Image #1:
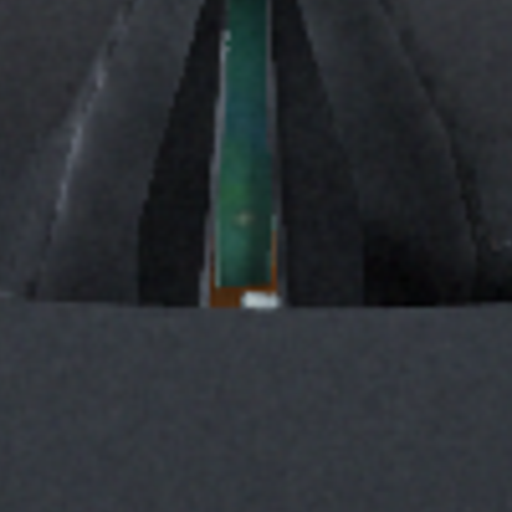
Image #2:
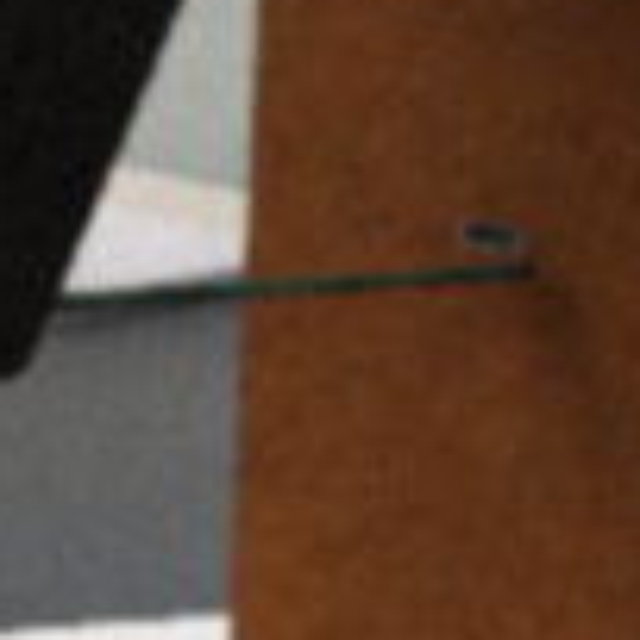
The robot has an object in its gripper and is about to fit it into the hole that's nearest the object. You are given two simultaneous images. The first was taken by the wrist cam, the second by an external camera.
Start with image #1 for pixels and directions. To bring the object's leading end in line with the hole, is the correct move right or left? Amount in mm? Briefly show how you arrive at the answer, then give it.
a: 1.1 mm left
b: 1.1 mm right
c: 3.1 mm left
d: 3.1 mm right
Leading end at (243, 282), hole at (276, 302)
Gap along the axis ≈ 0.6 mm
Pushed straight in, it lands at (243, 285)
Its miss has a component of 33.5 px left
Scale that way ≈ 10.89 px/mm
Offset = 33.5 / 10.89 = 3.1 mm
So: d
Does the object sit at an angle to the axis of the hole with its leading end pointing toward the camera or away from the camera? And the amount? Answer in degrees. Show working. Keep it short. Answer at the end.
If it were straight, the object would be seen about 41° from end-on
It's seen about 40° from end-on
Its rear end leans 41 - 40 = 1° toward the camera, so its leading end points away from the camera
So: 1 deg away
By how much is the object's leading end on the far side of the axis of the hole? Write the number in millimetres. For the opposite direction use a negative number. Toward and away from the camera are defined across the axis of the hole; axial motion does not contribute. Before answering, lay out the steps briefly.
Image #1: leading end at (243, 282), hole at (276, 302)
Image #2: leading end at (510, 271), hole at (489, 237)
Let g be the gap along the axis, d the offset away from image #1's camera, and s the offset to the right in image #1
s ≈ -3.1 mm
In image #1 it looks 1.9 mm out along the axis: 0.64 g + 0.77 d + 0.01 s = 1.9
In image #2 it looks 2.4 mm across the axis (down is positive): 0.99 d - 0.14 s = 2.4
Solving: g = 0.6 mm, d = 2.0 mm
So: +2.0
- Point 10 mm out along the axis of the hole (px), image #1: (278, 232)
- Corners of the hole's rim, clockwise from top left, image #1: (245, 293), (308, 297), (307, 310), (243, 307)
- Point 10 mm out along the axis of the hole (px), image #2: (374, 245)
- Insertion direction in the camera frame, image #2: [0.80, -0.12, 0.59]
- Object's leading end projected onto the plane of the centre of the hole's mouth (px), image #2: (517, 271)
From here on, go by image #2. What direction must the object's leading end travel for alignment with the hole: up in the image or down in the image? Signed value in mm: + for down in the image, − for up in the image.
-2.4
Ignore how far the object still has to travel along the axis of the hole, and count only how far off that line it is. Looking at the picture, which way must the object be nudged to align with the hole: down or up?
Up
